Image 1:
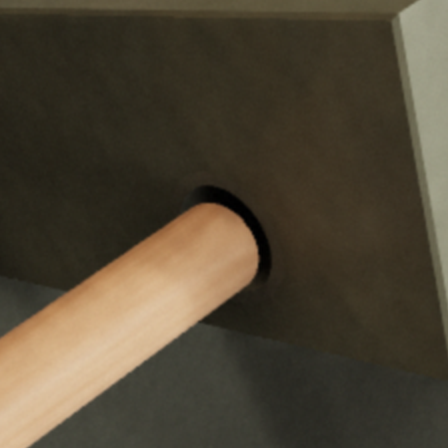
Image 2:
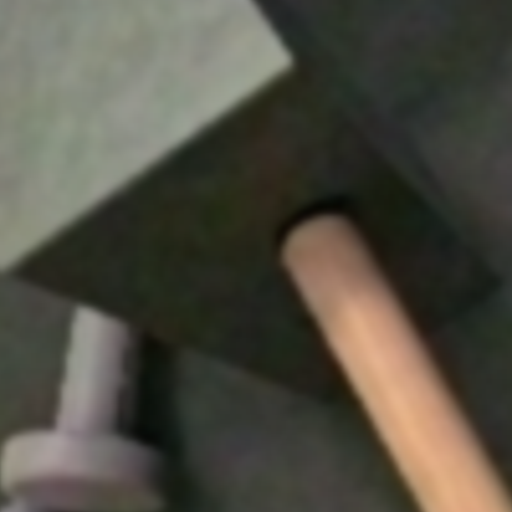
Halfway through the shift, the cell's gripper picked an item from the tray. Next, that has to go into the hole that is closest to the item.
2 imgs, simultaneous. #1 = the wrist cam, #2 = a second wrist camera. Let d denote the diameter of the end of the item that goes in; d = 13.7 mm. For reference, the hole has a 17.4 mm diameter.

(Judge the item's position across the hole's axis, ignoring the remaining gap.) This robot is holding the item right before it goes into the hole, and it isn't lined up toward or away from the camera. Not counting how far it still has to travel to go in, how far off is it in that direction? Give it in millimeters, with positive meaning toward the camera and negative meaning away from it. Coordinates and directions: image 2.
+2.1 mm

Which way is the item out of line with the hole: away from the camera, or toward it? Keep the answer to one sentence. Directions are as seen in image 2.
It is out of line toward the camera.

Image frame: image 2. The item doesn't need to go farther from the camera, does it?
Yes, it does.

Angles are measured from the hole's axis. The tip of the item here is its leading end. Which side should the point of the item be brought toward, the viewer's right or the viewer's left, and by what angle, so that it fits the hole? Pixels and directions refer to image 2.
The viewer's left, 2.4°

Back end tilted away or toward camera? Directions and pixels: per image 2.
toward

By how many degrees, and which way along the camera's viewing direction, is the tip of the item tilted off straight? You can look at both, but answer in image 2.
2.5° away from the camera

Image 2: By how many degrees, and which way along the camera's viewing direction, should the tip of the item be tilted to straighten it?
2.5° toward the camera

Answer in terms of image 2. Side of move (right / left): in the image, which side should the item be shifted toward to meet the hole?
Right

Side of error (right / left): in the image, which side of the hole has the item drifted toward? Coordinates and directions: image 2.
Left
